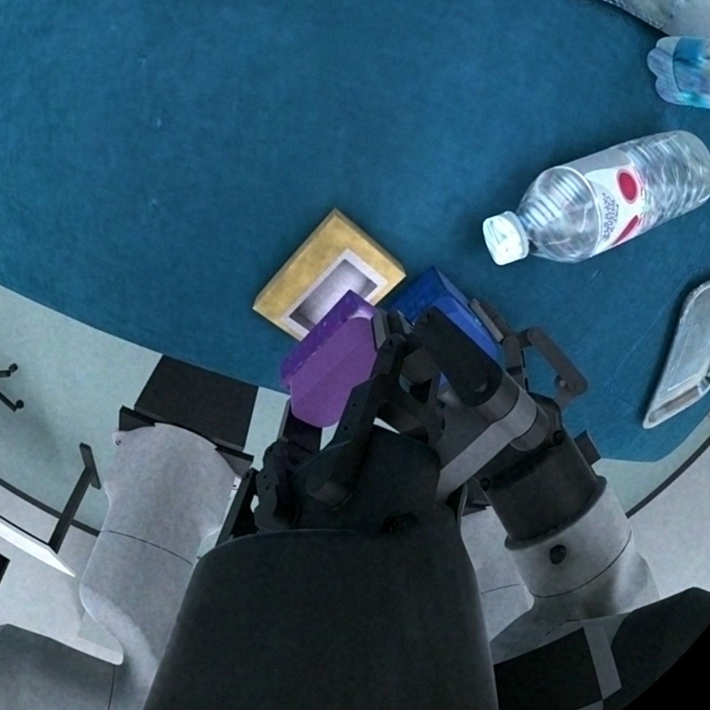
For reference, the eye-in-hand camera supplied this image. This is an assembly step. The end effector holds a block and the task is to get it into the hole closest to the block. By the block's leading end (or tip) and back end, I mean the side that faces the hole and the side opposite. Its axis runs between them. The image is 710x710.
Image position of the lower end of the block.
(333, 342)

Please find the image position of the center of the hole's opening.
(332, 301)

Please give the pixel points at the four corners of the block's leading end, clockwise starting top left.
(349, 288), (389, 318), (319, 386), (279, 364)

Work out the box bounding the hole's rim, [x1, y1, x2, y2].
[288, 258, 378, 339]

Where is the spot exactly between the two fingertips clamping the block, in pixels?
(345, 369)

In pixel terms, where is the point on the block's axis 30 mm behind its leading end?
(341, 376)

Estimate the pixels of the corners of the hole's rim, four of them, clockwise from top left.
(344, 258), (378, 285), (321, 339), (288, 316)

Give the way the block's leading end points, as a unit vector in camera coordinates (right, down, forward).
[-0.08, -0.48, 0.87]

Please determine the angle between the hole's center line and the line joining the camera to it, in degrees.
31 degrees

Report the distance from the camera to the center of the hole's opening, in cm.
25.8 cm

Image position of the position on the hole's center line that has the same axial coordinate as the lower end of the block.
(331, 354)

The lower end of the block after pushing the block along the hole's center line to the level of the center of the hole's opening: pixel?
(333, 291)

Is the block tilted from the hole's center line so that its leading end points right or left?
Left

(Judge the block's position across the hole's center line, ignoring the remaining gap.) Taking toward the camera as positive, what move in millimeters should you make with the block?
-8.8 mm

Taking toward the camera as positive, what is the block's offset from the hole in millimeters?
8.8 mm

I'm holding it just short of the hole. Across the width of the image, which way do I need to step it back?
To the left.
